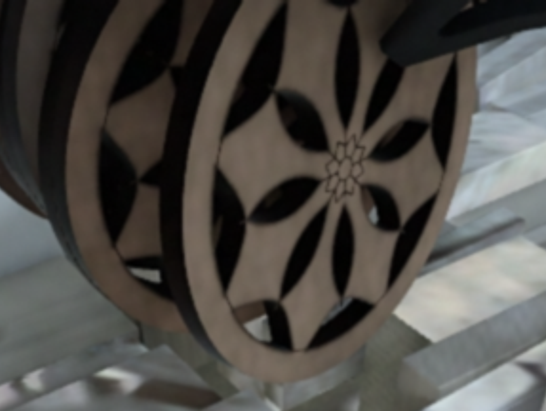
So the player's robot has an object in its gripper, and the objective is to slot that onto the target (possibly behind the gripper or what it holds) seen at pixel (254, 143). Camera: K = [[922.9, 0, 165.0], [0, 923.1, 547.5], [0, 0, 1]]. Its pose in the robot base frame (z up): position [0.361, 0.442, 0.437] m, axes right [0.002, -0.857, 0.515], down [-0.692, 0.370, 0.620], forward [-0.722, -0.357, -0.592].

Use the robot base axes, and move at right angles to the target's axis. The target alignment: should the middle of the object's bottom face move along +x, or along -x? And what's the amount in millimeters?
1 mm -x
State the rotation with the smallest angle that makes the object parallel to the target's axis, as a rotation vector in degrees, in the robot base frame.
[-12, -7, 0]
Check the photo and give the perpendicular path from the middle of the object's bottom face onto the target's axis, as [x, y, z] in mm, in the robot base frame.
[-1.5, 7.5, 0.0]
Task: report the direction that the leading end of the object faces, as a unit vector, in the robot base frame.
[-0.12, 0.21, -0.97]
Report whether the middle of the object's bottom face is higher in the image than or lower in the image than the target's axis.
Higher
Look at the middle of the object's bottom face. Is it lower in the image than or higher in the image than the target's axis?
Higher
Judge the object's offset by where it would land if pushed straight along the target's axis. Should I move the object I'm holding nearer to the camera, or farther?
I should move it nearer.
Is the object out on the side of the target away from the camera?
Yes
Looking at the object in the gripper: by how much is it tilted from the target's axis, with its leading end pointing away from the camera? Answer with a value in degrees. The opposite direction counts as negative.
-6
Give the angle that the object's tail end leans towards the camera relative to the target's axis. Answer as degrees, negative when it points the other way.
-6
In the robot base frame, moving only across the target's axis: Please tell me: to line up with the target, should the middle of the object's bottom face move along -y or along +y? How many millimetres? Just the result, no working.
7 mm +y
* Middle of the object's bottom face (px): (320, 162)
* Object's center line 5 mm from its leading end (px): (333, 165)
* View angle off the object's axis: 53°
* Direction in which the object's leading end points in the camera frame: [-0.68, -0.44, 0.59]
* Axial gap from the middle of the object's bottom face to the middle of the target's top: 25 mm
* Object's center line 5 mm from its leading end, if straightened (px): (330, 168)
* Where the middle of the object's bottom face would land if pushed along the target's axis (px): (273, 134)
